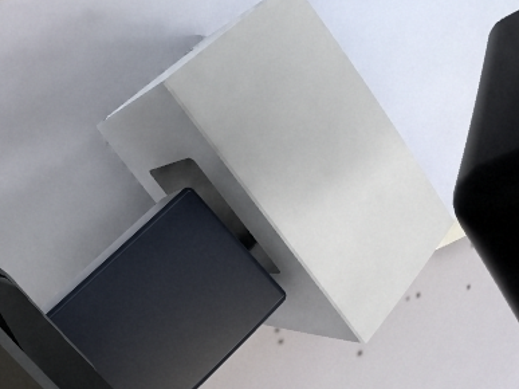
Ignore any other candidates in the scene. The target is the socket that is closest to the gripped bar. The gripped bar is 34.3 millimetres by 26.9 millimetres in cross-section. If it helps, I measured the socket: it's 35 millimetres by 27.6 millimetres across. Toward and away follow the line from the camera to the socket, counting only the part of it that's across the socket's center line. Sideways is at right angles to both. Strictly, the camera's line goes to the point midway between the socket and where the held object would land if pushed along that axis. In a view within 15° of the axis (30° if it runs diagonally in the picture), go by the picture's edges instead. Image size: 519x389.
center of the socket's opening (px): (211, 220)
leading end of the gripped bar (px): (224, 242)
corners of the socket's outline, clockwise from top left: (147, 170), (191, 156), (282, 274), (227, 270)
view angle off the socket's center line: 69.0°
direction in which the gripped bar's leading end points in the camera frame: [0.71, -0.63, 0.32]
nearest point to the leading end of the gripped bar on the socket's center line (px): (204, 226)
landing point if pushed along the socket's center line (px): (230, 236)
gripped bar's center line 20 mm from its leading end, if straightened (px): (166, 299)

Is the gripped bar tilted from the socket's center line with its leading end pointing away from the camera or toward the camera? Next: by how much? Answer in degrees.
toward, 6.9°

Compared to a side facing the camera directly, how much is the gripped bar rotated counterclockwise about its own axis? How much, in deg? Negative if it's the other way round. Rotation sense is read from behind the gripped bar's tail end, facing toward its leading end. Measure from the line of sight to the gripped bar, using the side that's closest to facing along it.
-10.9

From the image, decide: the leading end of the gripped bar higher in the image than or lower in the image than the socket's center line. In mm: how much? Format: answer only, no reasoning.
lower, 6.0 mm

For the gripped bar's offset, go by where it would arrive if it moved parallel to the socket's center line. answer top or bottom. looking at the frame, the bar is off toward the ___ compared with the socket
bottom

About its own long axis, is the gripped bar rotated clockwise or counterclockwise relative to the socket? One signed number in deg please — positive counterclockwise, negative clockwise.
7.6
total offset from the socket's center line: 6.2 mm
